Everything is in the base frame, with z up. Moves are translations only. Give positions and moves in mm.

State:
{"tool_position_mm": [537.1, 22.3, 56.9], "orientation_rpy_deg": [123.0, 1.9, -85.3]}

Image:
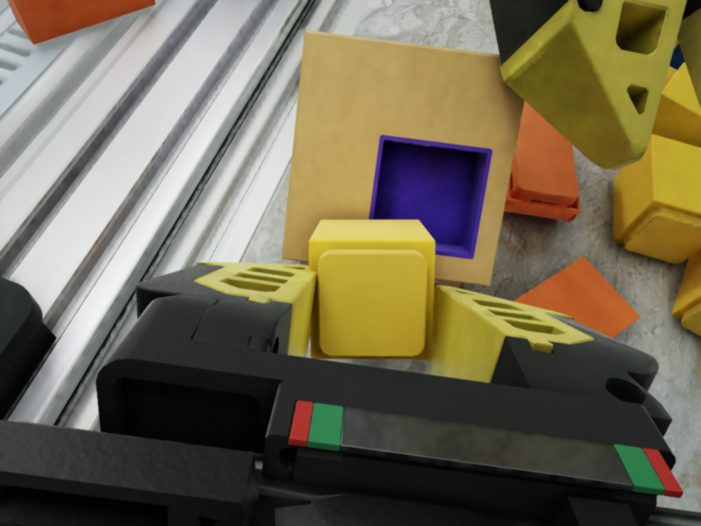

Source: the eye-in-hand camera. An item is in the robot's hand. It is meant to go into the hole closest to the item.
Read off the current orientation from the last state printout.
[123.0, 1.9, -85.3]
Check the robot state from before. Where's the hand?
[537.1, 22.3, 56.9]
